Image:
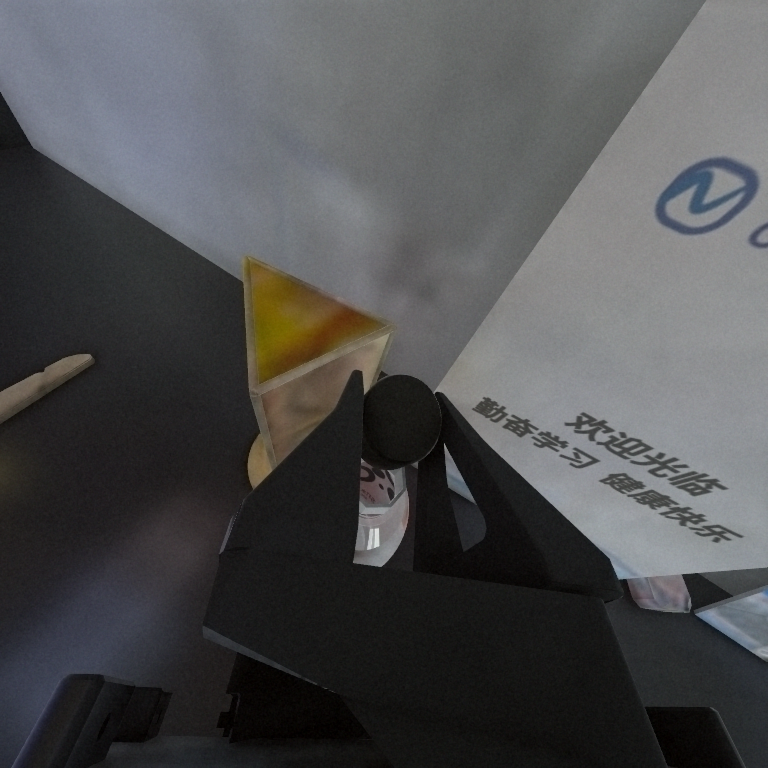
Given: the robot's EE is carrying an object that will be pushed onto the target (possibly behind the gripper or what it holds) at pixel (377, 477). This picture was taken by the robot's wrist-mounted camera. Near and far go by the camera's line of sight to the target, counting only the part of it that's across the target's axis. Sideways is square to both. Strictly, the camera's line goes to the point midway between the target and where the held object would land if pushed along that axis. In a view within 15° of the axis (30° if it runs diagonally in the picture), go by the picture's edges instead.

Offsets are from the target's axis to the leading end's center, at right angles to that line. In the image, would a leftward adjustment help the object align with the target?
No
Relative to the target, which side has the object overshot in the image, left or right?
Left
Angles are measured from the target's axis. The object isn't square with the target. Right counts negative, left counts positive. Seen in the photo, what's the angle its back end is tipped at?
-11°
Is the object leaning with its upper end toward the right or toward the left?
Its upper end is leaning toward the right.
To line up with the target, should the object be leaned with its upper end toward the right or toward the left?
Its upper end should be leaned toward the left.
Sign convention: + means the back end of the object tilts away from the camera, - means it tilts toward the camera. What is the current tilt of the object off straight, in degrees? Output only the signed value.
-10
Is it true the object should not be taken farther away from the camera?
Yes
